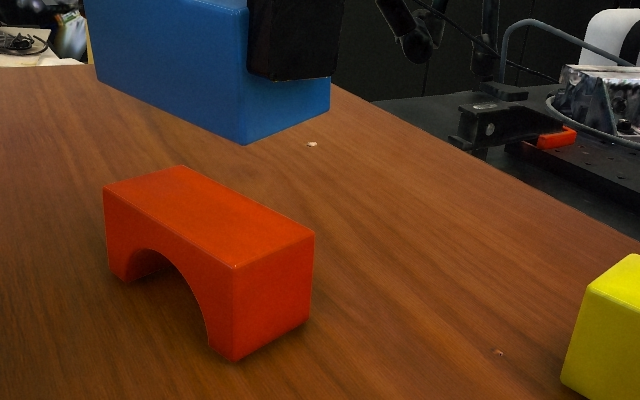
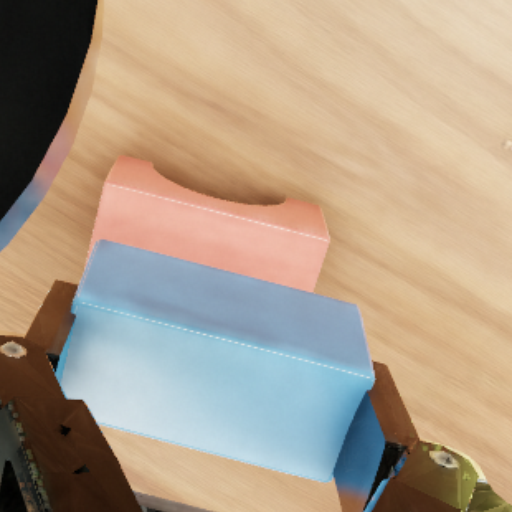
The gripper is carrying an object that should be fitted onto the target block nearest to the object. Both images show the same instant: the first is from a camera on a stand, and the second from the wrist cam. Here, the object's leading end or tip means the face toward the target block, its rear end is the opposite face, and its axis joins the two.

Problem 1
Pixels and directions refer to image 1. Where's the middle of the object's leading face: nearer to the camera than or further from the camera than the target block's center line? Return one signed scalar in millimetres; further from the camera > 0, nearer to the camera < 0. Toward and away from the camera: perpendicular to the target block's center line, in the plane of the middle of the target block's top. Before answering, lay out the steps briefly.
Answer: Image 1: leading end at (207, 96), target block at (204, 207)
Image 2: leading end at (212, 322), target block at (204, 261)
Let g be the gap along the axis, d the offset away from image 1's camera, and s the offset to the right in image 1
s ≈ 0.8 mm
In image 1 it looks 28.0 mm out along the axis: 0.9 g + 0.44 d = 28.0
In image 2 it looks 13.6 mm out along the axis: 0.34 g - 0.7 d - 0.63 s = 13.6
Solving: g = 33.1 mm, d = -4.1 mm
Final answer: -4.1

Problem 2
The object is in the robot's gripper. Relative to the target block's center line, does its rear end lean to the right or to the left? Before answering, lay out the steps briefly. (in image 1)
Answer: Leading end at (207, 96)
20 mm back along its center line: (199, 15)
If it were straight, that would be at (207, 14)
The difference has a component of 8.0 px to the left
At about 4.29 px/mm, that's 8.0 / 4.29 = 1.9 mm
Its rear end leans asin(1.9 / 20) = 5° that way, so its leading end points to the right
Final answer: left

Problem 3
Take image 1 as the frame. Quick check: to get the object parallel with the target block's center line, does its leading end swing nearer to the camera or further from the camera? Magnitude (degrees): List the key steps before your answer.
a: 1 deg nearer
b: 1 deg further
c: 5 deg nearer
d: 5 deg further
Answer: If it were straight, the object would be seen about 74° from end-on
It's seen about 69° from end-on
Its rear end leans 74 - 69 = 5° nearer to the camera, so its leading end points further from the camera
Final answer: c
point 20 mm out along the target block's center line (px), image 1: (204, 139)
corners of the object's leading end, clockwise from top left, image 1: (94, 82), (181, 57), (333, 111), (243, 149)
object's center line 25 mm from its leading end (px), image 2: (207, 386)
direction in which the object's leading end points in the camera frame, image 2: [0.11, -0.42, 0.90]
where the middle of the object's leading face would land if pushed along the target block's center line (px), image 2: (215, 270)
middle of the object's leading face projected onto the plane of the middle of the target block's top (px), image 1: (207, 213)

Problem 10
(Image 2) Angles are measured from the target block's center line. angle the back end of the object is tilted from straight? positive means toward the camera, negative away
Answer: -7°

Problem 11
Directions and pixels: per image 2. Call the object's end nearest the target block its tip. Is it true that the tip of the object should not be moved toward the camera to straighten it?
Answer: Yes
